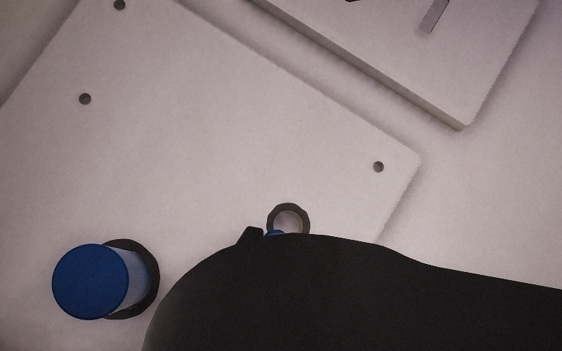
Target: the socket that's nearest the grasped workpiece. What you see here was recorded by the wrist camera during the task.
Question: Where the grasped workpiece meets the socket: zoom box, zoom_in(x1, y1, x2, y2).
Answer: zoom_in(210, 160, 340, 290)
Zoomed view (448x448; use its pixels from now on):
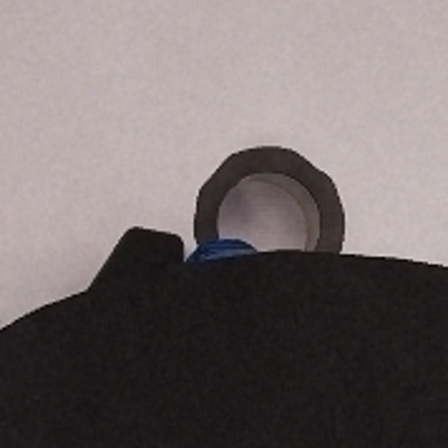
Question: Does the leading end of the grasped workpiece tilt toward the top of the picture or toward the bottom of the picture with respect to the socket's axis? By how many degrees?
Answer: Hard to tell from this view: somewhere between 34° up and 10° down. A closer look or another angle would help.
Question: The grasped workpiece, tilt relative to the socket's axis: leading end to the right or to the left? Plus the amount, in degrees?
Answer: Hard to tell from this view: somewhere between 18° left and 26° right. A closer look or another angle would help.
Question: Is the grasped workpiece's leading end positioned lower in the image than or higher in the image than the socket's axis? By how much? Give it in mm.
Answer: lower, 5 mm
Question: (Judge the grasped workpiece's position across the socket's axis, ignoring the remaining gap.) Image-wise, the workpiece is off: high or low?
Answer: Low
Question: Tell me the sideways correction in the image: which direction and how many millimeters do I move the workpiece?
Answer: Right, 4 mm
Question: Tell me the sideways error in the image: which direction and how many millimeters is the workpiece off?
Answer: Left, 4 mm
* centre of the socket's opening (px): (270, 223)
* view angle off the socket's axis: 8°
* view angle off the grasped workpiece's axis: 11°
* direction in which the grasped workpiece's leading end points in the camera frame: [-0.07, -0.06, 1.00]
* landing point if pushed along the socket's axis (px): (223, 288)
